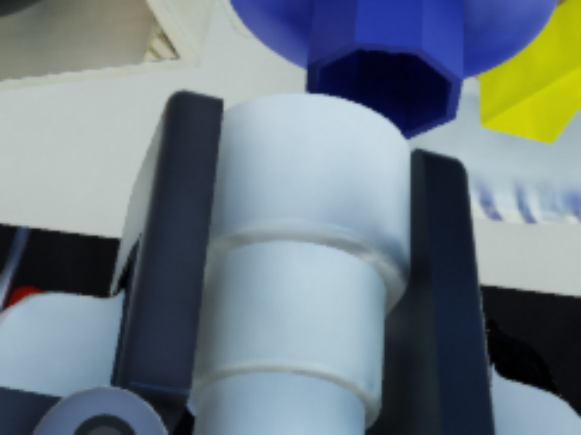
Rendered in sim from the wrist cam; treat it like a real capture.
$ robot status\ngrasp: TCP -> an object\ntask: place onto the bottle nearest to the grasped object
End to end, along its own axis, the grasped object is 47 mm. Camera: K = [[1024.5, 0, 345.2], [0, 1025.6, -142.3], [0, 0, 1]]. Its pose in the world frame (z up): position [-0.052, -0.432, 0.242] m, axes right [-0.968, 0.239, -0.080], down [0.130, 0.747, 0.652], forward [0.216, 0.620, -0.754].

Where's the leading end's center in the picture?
(304, 155)
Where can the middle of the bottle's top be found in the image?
(382, 94)
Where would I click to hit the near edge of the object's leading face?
(308, 90)
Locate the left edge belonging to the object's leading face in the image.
(198, 148)
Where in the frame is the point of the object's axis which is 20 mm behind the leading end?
(292, 308)
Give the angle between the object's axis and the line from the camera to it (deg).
57
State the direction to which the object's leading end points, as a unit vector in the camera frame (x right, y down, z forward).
[0.04, -0.65, 0.76]
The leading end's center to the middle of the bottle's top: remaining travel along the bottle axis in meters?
0.0096 m
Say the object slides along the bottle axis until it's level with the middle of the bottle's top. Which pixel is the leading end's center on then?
(312, 94)
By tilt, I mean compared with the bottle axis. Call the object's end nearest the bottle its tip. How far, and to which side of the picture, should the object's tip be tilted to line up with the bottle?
2° to the right
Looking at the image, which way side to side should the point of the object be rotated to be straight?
Right
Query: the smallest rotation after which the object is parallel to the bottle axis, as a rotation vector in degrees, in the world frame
[0, 2, 0]
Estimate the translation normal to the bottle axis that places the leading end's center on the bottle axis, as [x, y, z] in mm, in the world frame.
[-9.6, 1.1, 0.0]
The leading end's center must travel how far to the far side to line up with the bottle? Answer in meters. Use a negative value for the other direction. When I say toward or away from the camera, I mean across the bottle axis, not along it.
-0.0017
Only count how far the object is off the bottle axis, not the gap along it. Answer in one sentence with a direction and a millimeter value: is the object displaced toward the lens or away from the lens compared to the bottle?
It is displaced 1.7 mm away from the lens.
